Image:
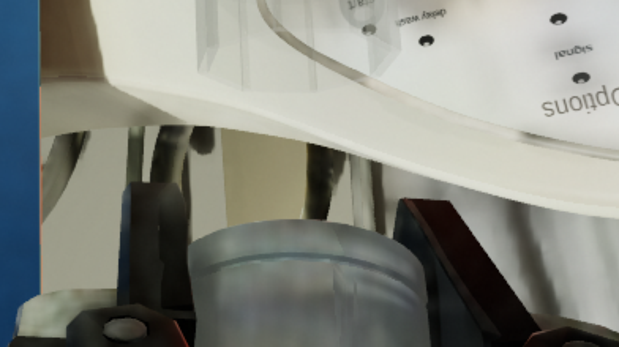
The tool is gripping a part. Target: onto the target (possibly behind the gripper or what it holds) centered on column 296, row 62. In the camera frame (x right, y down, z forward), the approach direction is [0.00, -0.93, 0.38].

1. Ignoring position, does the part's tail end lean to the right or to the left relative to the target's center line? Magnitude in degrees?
Left, 0.7°
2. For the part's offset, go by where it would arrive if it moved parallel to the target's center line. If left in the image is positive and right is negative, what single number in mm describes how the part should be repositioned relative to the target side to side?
-1.7 mm
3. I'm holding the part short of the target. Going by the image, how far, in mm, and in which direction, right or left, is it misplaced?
1.7 mm, left
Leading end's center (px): (295, 277)
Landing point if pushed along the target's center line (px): (283, 69)
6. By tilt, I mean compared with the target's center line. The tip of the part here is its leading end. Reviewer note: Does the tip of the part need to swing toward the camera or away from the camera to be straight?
The tip needs to swing 15.2° toward the camera.
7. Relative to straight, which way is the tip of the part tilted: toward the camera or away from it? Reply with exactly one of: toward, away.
away
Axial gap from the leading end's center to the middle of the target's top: 27.2 mm
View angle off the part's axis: 64.9°
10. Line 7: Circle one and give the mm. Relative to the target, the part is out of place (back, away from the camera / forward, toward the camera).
Back, away from the camera, 2.6 mm
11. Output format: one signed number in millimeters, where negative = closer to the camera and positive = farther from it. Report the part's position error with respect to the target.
2.6
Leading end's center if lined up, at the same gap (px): (309, 273)
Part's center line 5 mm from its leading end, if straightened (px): (298, 318)
